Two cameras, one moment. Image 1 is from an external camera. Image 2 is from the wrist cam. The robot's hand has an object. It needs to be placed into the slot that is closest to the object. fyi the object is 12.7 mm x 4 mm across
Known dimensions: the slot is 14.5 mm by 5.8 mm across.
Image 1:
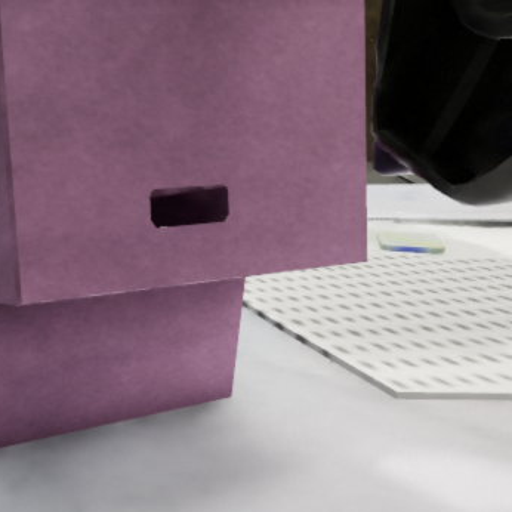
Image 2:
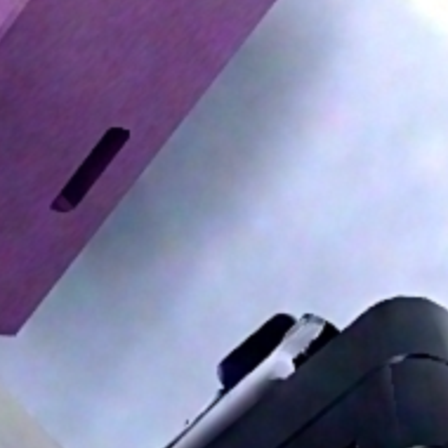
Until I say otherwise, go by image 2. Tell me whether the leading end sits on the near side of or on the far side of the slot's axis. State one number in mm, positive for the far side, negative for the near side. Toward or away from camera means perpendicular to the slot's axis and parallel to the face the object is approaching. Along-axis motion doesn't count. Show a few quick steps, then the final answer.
Image 2: leading end at (251, 338), slot at (90, 170)
Image 1: leading end at (417, 154), slot at (190, 205)
Let g be the gap along the axis, d the offset away from image 2's camera, and s the offset to the right in image 2
s ≈ 0.0 mm
In image 2 it looks 28.9 mm out along the axis: 0.88 g + 0.48 d = 28.9
In image 1 it looks -2.2 mm across the axis (down is positive): 0.94 d + 0.34 s = -2.2
Solving: g = 34.1 mm, d = -2.3 mm
So: -2.3

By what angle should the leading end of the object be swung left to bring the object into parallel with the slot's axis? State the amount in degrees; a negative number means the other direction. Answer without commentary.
9

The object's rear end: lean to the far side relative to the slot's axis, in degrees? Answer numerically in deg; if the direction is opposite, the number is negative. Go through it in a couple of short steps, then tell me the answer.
Leading end at (251, 338)
10 mm back along its center line: (295, 401)
If it were straight, that would be at (304, 393)
The difference has a component of 0.9 px to the far side
At about 2.47 px/mm, that's 0.9 / 2.47 = 0.4 mm
Its rear end leans asin(0.4 / 10) = 2° that way, so its leading end points to the near side
So: 2
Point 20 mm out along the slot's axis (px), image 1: (298, 192)
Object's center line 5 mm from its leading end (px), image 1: (463, 146)
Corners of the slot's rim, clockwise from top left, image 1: (149, 189), (227, 184), (229, 221), (151, 228)
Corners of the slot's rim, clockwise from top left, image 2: (111, 125), (133, 131), (70, 213), (47, 209)
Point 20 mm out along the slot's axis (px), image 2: (185, 269)
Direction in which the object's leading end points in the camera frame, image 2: [-0.54, -0.78, 0.31]
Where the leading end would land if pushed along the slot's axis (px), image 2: (84, 164)
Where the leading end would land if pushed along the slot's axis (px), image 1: (193, 190)
